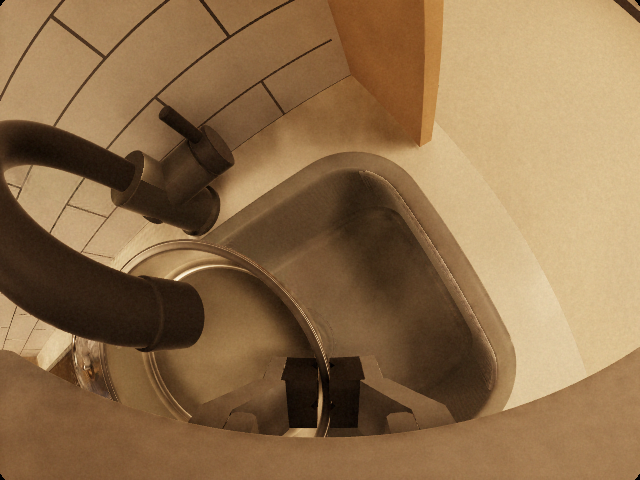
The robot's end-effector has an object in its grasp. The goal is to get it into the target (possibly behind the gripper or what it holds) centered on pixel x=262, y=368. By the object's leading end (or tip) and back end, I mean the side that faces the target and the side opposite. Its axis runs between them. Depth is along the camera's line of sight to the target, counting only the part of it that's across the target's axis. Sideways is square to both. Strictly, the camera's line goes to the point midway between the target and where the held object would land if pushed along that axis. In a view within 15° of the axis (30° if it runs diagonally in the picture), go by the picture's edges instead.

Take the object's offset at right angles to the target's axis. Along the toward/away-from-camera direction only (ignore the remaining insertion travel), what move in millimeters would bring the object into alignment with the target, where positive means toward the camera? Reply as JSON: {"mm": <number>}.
{"mm": -7.8}
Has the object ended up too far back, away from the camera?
No
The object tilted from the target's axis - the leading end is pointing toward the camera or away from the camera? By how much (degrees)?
away, 7 degrees
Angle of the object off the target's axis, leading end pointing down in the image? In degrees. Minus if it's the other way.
-9
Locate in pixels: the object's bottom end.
(224, 359)
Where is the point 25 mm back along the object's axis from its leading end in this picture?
(194, 378)
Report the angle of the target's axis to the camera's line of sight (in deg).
32 degrees
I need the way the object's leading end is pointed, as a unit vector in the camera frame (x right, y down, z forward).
[0.10, 0.11, 0.99]
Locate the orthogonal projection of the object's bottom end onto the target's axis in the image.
(221, 386)
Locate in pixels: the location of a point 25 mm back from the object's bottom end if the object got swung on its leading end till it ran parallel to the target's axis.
(183, 370)
